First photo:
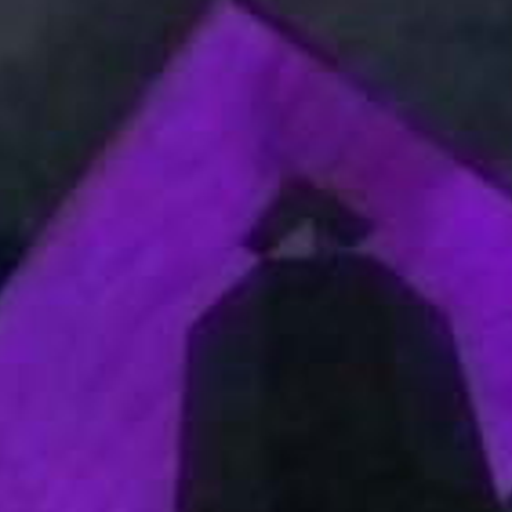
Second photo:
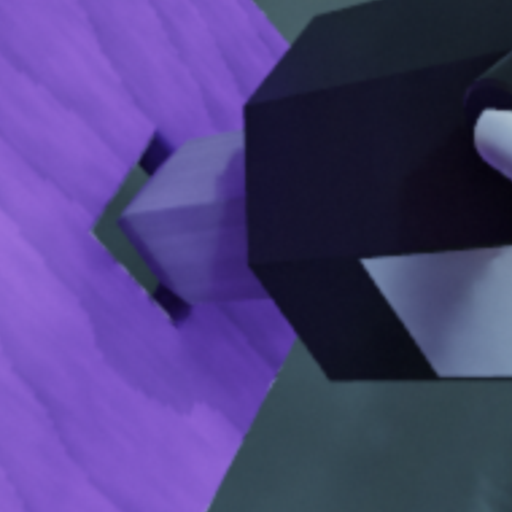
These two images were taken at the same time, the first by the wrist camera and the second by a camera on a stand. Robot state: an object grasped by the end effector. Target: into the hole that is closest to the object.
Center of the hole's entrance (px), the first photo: (307, 234)
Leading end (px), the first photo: (309, 253)
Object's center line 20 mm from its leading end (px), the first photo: (317, 345)
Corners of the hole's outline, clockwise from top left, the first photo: (298, 172), (376, 225), (316, 292), (238, 243)
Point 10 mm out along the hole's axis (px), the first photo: (311, 278)
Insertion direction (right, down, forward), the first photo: [-0.11, -0.46, 0.88]
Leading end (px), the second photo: (158, 224)
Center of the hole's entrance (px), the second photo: (167, 225)
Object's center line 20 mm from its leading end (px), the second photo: (328, 202)
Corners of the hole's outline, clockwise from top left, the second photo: (158, 131), (236, 220), (176, 321), (92, 231)
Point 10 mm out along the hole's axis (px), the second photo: (243, 215)
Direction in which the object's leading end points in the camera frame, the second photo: [-0.66, 0.22, 0.72]
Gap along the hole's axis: 1.1 mm
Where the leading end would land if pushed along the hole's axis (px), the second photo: (150, 225)
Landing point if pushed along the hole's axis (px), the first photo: (308, 248)
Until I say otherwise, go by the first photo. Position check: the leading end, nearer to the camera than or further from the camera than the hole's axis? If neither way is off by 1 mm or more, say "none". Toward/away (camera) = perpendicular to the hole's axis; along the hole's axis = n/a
Further
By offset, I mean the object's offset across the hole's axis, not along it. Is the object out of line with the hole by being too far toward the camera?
No
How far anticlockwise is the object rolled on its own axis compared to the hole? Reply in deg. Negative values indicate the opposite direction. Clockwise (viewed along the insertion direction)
-6
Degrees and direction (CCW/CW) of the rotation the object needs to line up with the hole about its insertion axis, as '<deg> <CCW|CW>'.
6 CCW
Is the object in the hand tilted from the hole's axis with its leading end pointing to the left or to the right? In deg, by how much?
0 deg
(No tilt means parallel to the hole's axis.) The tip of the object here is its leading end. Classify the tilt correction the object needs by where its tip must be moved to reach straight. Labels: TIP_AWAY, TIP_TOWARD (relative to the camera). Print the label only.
TIP_TOWARD
